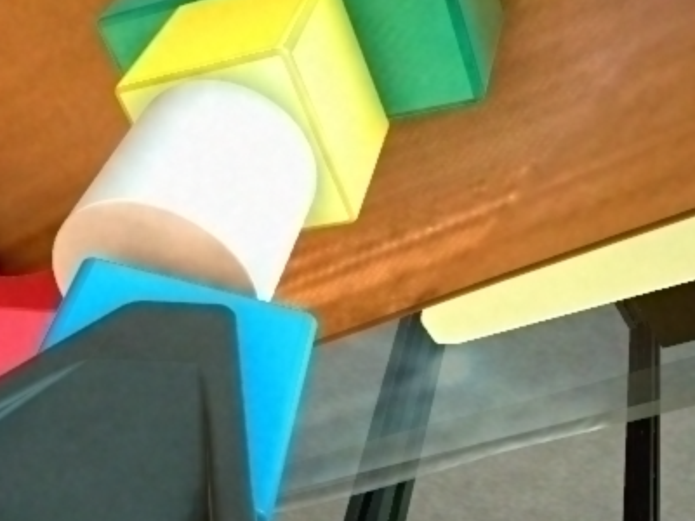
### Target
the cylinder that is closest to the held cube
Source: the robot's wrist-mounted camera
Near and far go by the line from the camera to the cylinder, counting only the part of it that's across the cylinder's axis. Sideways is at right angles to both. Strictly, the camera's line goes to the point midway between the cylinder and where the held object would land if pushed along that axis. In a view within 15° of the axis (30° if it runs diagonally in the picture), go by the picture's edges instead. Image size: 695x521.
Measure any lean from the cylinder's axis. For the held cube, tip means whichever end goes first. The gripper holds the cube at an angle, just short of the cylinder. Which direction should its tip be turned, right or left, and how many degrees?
Right, 4.9 degrees
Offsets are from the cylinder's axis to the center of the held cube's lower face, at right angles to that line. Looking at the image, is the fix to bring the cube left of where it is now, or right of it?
The fix is to bring it left.
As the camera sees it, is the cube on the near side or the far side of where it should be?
the far side
